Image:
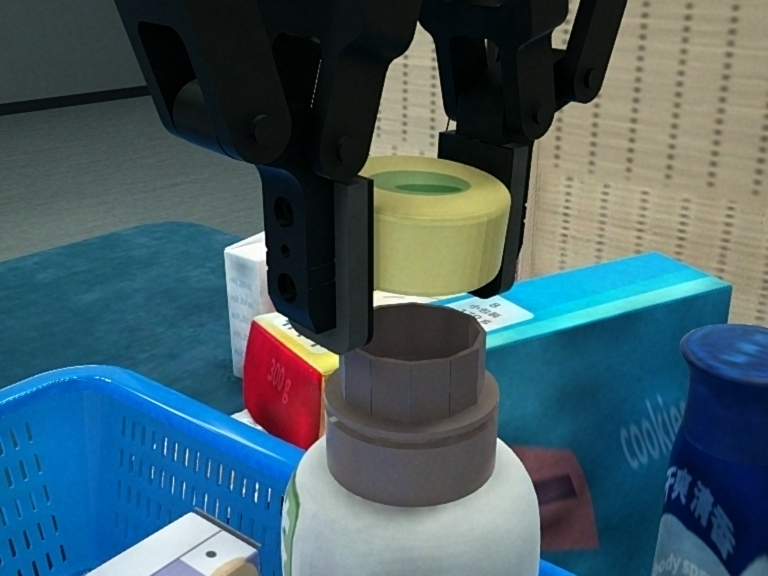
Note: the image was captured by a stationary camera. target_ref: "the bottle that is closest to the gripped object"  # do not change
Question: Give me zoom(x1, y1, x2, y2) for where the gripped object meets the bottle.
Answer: zoom(190, 60, 510, 380)
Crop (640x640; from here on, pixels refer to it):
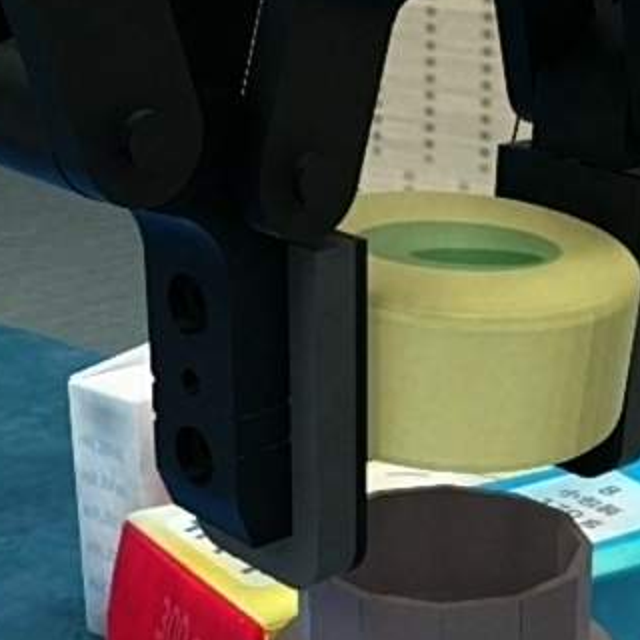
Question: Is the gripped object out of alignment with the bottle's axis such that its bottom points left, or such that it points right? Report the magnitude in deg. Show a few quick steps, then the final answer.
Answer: Bottom at (441, 395)
10 mm back along its center line: (450, 313)
If it were straight, that would be at (442, 310)
The difference has a component of 8.0 px right
At about 9.07 px/mm, that's 8.0 / 9.07 = 0.9 mm
Its top leans asin(0.9 / 10) = 5° that way, so its bottom points left
Answer: left, 5°
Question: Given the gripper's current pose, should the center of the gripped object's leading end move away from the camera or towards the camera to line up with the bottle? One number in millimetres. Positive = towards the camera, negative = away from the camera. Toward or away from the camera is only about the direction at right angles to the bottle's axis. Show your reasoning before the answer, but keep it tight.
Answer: Bottom at (441, 395), bottle at (443, 541)
Gap along the axis ≈ 17.8 mm
Pushed straight on, it lands at (440, 539)
Its miss has a component of 2.0 px away from the camera
Scale that way ≈ 3.59 px/mm
Offset = 2.0 / 3.59 = 0.6 mm
Answer: 0.6
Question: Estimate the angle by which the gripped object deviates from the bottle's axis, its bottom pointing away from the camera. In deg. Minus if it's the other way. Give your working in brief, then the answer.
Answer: If it were straight, the gripped object would be seen about 70° from end-on
It's seen about 65° from end-on
Its top leans 70 - 65 = 5° towards the camera, so its bottom points away from the camera
Answer: 5
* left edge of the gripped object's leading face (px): (264, 379)
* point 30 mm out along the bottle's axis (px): (445, 292)
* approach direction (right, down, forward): [0.00, 0.93, 0.37]
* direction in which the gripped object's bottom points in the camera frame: [-0.08, 0.89, 0.45]
